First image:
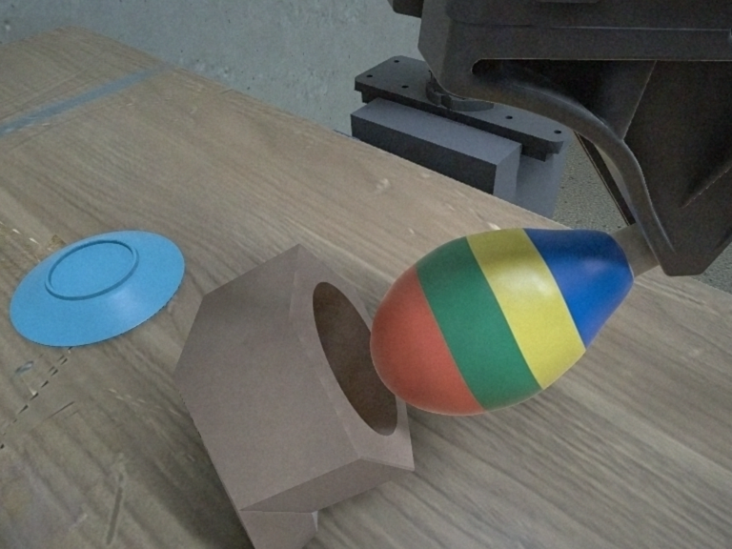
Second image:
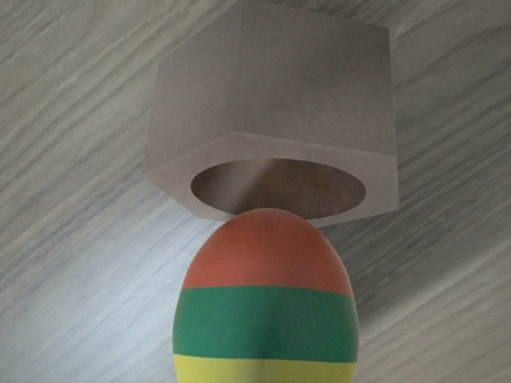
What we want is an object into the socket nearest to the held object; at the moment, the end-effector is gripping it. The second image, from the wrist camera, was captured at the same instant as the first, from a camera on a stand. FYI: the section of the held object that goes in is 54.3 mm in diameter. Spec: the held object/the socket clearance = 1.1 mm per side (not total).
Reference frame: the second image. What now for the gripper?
Move the object 2 mm right and 9 mm toward the camera. Then slide it straight in.
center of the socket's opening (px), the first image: (357, 355)
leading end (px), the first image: (378, 369)
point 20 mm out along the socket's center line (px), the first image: (409, 331)
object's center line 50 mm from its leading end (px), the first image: (511, 306)
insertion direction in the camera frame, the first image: [-0.86, 0.44, 0.23]
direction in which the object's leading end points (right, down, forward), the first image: [-0.87, 0.45, 0.22]
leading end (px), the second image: (269, 211)
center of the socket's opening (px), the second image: (277, 194)
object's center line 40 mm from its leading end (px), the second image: (265, 333)
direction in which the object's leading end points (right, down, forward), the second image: [0.04, -0.94, 0.34]
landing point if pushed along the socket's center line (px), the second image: (269, 202)
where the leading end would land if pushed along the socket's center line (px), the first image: (370, 373)
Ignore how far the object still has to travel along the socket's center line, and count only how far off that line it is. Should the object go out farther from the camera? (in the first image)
No
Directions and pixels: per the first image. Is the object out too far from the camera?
Yes
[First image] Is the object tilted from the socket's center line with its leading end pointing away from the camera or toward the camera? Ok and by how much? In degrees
toward, 1 degree
